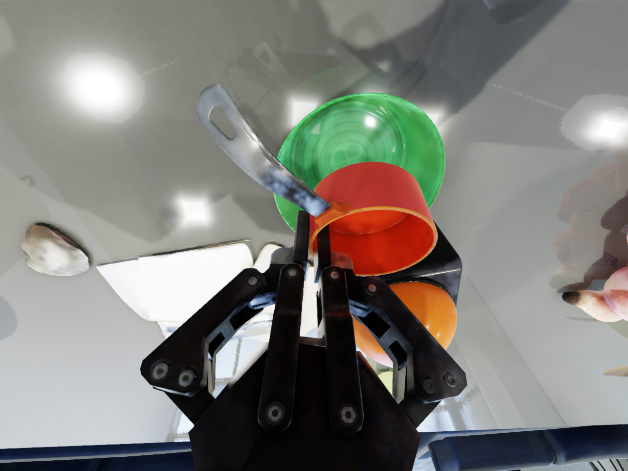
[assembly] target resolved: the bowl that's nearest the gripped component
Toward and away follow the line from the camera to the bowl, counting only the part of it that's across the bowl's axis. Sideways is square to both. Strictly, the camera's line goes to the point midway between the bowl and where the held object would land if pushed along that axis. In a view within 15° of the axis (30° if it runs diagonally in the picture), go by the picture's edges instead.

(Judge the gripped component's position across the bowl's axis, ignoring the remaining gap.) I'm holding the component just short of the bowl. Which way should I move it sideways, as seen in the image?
Right.
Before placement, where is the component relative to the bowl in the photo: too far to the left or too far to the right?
It's too far to the left.
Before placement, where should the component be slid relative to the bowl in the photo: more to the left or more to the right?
It should be slid more to the right.
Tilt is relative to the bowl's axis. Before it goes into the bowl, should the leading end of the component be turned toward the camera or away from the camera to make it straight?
away
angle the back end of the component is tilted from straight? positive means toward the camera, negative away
-15°
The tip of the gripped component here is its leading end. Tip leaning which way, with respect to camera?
Toward the camera.
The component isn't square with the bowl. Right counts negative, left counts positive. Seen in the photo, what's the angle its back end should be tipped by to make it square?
-8°
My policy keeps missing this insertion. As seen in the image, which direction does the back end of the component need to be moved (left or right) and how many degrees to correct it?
Right, 8 degrees
